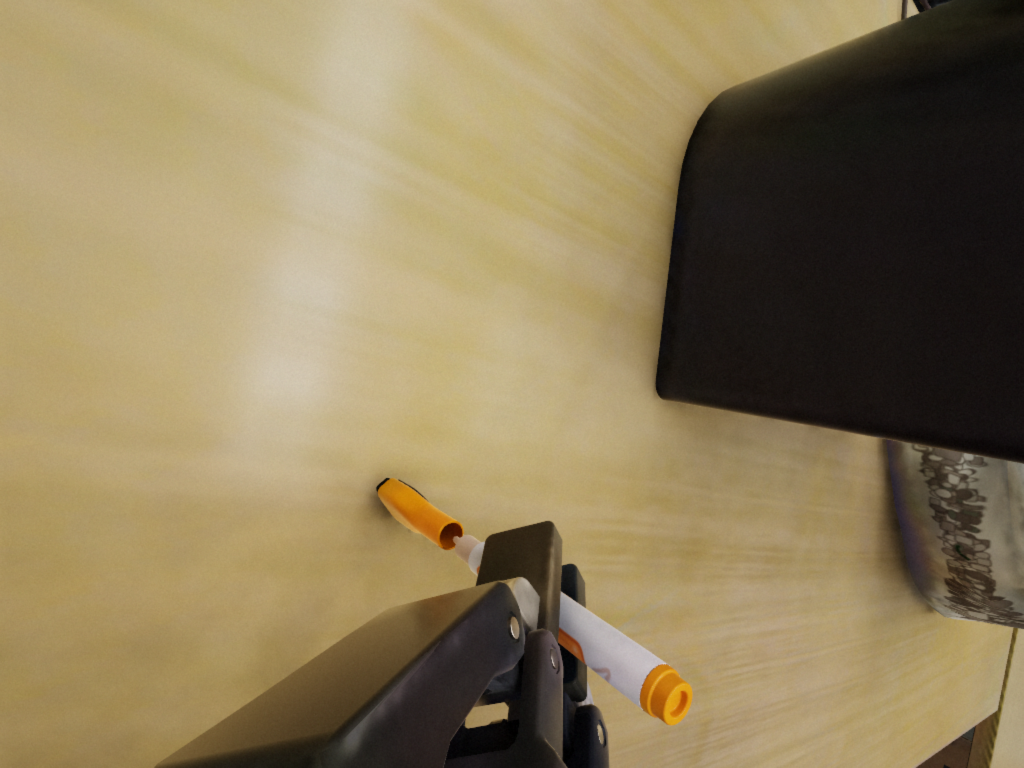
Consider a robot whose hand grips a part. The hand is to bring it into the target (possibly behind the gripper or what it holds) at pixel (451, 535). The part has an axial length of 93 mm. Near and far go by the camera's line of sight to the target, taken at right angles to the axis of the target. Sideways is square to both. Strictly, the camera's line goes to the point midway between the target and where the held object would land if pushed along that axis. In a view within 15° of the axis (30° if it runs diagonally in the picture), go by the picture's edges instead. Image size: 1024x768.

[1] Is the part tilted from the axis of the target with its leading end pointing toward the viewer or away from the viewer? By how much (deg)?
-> Away, 1.1°
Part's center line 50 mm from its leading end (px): (544, 607)
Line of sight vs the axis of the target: 36.9°
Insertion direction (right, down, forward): [-0.59, -0.11, 0.80]
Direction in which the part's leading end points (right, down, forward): [-0.56, -0.13, 0.82]
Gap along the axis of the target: 2 mm
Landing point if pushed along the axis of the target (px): (451, 536)
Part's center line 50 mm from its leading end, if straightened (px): (550, 602)
